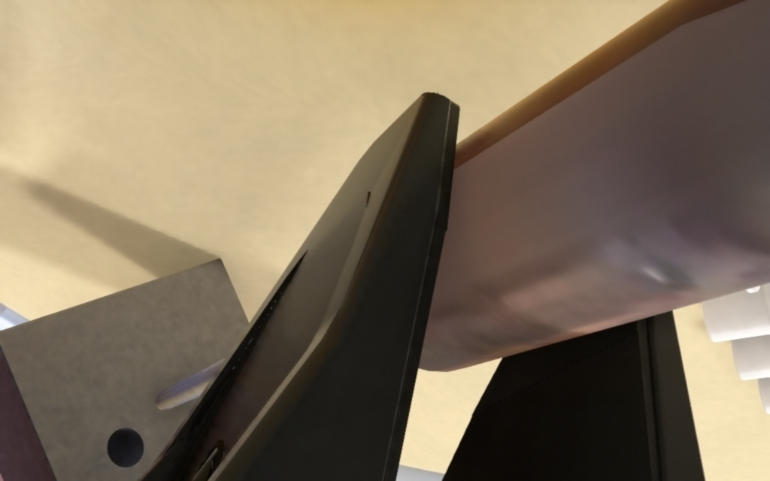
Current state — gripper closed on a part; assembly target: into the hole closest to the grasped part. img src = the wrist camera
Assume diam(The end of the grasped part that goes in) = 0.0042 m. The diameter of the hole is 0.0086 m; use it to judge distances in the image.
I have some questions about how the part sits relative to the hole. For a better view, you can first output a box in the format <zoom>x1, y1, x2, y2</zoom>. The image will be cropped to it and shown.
<zoom>70, 281, 270, 481</zoom>
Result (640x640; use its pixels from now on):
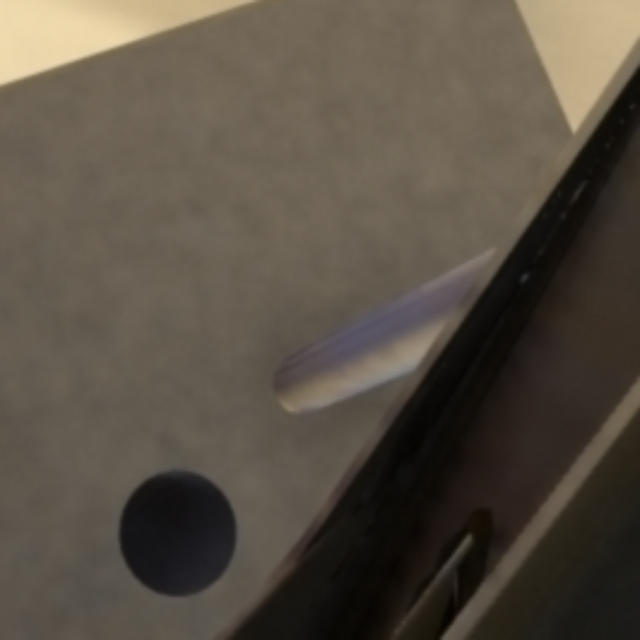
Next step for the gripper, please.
Swing the part's back end 13.2 degrees away from the camera, pivoting on its leading end. Shift the part 6.3 mm down in the image and 4.3 mm toward the camera. Then push it straight in.
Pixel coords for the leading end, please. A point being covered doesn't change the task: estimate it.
(302, 382)
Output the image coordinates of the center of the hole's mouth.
(178, 532)
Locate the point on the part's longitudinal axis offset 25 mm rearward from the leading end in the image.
(416, 330)
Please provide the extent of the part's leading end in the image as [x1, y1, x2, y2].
[272, 352, 332, 413]
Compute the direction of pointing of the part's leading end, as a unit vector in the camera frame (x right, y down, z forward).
[-0.48, 0.28, 0.83]
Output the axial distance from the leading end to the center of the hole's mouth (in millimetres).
14.8 mm
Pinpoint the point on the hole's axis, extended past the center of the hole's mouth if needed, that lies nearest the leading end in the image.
(279, 495)
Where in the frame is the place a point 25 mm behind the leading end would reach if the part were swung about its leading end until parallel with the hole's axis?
(499, 299)
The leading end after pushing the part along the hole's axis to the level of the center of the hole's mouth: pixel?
(202, 425)
